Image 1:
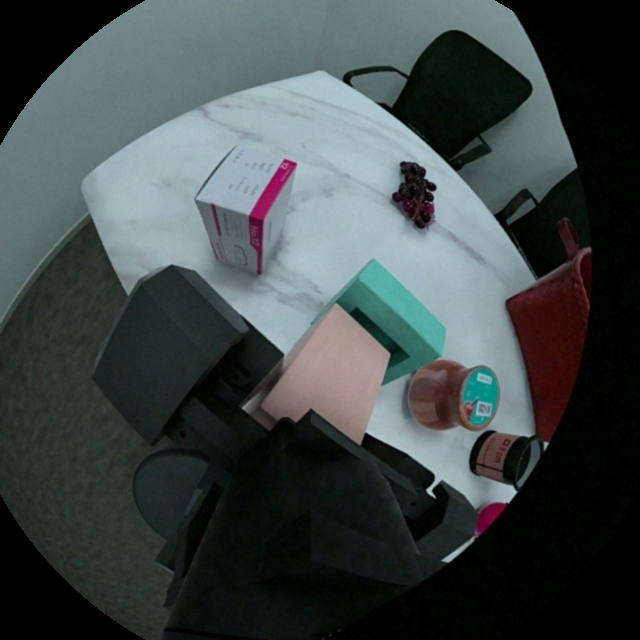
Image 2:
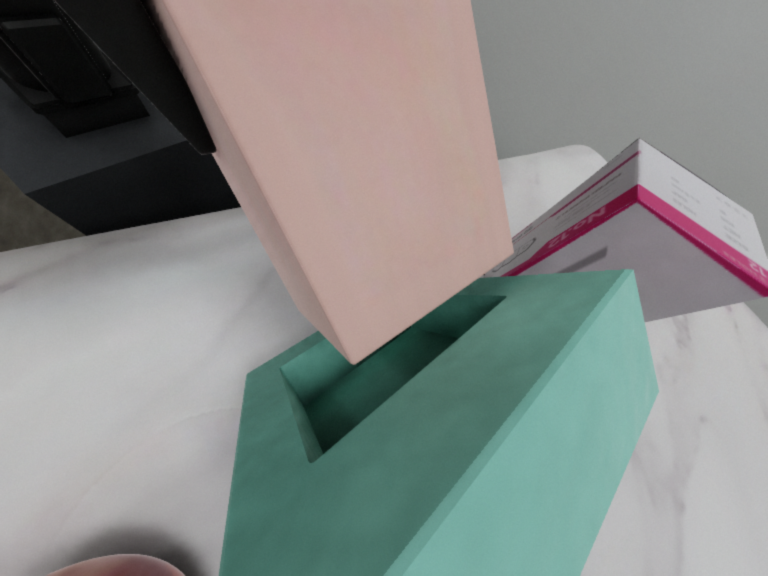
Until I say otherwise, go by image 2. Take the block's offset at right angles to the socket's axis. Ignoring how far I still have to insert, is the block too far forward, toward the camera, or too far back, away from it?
It's too far back.

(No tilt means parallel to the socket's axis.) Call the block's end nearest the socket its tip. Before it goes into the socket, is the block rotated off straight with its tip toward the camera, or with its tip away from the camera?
It's rotated with its tip away from the camera.

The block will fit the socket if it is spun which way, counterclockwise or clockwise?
counterclockwise

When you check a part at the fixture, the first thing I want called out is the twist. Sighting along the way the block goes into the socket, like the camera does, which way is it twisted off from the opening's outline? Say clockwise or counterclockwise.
clockwise

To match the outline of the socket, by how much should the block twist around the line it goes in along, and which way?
Anticlockwise, 2°.

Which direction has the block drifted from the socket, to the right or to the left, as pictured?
It has drifted to the right.

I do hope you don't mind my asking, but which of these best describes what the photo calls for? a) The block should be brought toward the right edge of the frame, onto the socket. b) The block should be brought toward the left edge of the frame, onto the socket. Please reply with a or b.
b

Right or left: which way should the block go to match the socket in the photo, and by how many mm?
Left, 12.9 mm

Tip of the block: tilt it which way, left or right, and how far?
3° to the right
